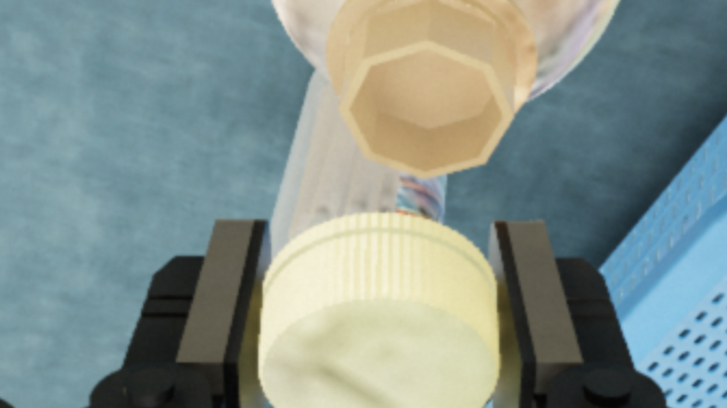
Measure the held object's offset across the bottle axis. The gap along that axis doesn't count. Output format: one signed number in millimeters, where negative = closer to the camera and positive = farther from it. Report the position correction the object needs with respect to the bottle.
-6.4

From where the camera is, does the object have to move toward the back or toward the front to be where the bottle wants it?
front

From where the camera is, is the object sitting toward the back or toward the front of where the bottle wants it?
back

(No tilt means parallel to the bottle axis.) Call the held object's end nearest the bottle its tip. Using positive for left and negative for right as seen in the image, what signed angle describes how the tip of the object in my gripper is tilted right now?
5°

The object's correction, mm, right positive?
3.9 mm

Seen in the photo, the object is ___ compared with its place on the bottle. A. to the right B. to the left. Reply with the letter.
B

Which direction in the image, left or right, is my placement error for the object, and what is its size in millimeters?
Left, 3.9 mm
